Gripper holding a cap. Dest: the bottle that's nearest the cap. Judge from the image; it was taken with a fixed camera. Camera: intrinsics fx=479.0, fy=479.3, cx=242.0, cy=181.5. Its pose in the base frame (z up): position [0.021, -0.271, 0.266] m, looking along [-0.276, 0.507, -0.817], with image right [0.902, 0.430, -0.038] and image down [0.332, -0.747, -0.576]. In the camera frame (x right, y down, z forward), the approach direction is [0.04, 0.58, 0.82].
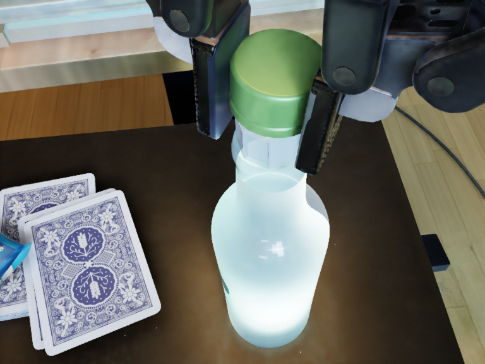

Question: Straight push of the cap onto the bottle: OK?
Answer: No. Swing the cap's rear end 4° left and 3° farther from the camera, pivoting on its lower end. Shift the cap 0.9 mm left and 3.2 mm closer to the camera. Then guide it straight on.

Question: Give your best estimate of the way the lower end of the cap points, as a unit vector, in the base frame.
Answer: [-0.08, 0.02, -1.00]

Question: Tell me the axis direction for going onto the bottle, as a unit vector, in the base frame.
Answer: [0.00, 0.00, -1.00]

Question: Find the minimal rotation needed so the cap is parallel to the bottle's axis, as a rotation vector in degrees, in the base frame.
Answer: [-1, -5, 0]
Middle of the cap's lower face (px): (275, 101)
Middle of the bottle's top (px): (272, 113)
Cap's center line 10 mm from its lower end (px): (278, 77)
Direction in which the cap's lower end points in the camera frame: [-0.03, 0.53, 0.85]
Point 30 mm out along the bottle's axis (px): (273, 28)
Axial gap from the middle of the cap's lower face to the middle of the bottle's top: 1.9 mm
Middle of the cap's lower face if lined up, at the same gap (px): (272, 109)
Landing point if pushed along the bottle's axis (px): (275, 105)
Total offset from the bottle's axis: 3.3 mm
